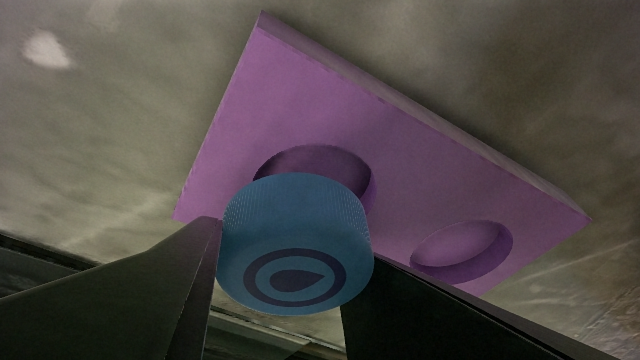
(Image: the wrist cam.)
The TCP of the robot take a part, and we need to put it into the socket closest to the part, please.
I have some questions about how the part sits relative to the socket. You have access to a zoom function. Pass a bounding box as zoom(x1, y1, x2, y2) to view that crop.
zoom(130, 10, 480, 360)
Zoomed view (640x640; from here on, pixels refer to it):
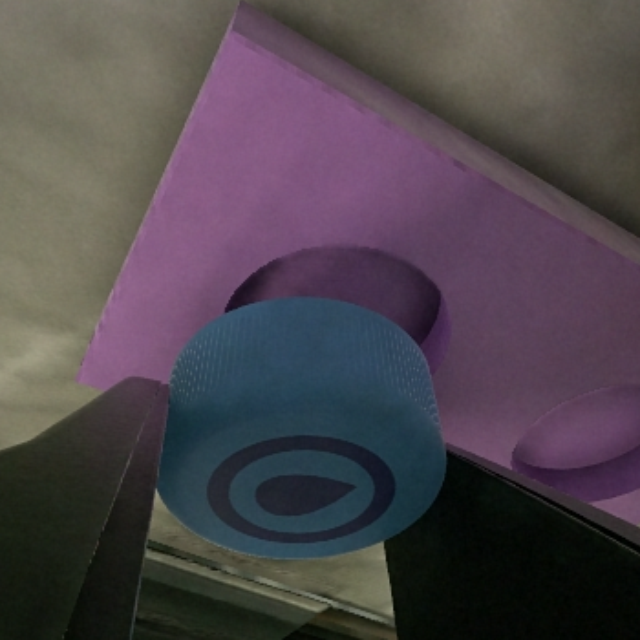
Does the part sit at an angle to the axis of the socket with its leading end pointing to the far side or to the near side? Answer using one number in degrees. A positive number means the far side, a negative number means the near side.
-1
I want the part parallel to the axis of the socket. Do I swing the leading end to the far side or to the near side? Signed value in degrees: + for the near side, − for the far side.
-1
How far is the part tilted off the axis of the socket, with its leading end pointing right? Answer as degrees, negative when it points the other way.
0
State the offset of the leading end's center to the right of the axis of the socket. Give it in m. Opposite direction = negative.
-0.0051
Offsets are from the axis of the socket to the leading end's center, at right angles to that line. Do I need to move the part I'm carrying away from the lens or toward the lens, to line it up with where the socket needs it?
I need to move it away from the lens.
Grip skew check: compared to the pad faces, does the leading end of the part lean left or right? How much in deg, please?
0°
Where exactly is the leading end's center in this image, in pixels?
x=302, y=397
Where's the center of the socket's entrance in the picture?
x=336, y=342
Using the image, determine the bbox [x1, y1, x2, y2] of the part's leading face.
[169, 297, 430, 473]
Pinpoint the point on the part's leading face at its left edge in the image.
x=171, y=404
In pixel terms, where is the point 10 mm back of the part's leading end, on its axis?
x=302, y=463
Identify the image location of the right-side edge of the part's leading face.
x=430, y=391
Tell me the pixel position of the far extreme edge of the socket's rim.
x=338, y=419
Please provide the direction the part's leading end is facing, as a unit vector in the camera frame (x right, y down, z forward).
[-0.06, -0.64, 0.76]
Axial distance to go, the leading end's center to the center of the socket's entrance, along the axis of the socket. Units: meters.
0.0149 m
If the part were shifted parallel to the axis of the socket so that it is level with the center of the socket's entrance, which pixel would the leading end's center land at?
x=301, y=322
